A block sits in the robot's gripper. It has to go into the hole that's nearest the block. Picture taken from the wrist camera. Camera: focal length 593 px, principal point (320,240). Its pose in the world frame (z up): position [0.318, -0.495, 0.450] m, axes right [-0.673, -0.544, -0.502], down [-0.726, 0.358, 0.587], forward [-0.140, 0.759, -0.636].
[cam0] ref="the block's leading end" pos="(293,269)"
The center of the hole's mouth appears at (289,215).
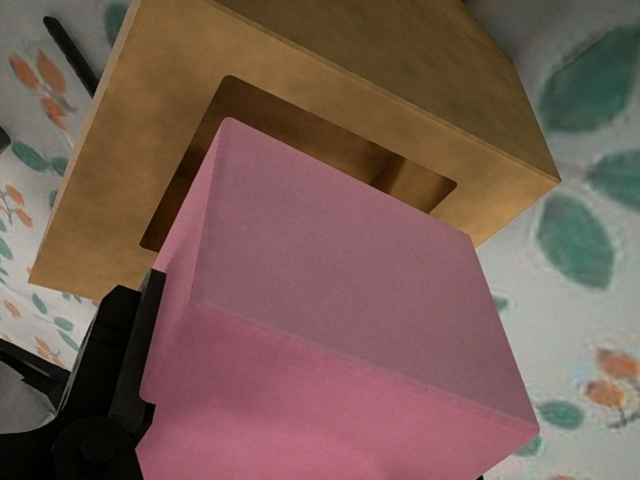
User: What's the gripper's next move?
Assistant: Tilt the block's rear end 10° further from the camera, pivoting on its leading end. Shift the block 1.0 mm to the left. Then push it straight in.
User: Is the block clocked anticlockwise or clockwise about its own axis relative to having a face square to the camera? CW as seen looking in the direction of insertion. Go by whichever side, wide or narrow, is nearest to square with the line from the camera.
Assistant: clockwise
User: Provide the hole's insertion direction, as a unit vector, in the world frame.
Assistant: [0.50, 0.22, -0.84]
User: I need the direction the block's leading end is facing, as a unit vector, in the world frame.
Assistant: [0.38, 0.36, -0.85]
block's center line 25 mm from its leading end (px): (293,340)
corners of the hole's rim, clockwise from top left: (227,73), (465,184), (329,306), (129,244)
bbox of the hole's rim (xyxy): [129, 73, 465, 306]
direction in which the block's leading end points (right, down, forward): [-0.03, -0.65, 0.76]
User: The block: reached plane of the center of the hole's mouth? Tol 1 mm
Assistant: no
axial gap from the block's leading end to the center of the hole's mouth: 20.2 mm
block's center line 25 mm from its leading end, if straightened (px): (294,351)
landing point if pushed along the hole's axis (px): (293,214)
